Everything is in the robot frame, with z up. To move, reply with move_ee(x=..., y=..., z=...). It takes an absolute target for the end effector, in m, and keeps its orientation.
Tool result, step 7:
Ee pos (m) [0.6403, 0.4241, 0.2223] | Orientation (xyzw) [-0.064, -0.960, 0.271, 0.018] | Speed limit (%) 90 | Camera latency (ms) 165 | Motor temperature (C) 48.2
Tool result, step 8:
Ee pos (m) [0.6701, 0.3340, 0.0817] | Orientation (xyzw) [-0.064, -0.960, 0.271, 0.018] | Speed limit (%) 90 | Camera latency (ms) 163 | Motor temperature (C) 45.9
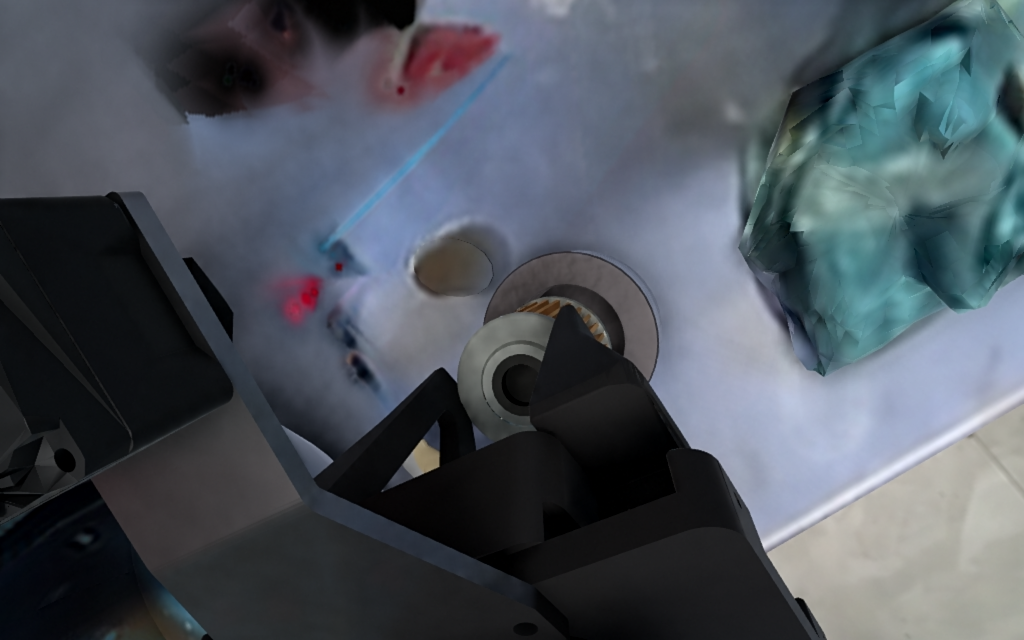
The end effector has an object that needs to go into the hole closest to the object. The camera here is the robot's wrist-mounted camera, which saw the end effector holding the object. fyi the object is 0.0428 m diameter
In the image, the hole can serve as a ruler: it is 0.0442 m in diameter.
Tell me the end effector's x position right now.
0.6701
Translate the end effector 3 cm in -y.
move_ee(x=0.6701, y=0.3040, z=0.0817)
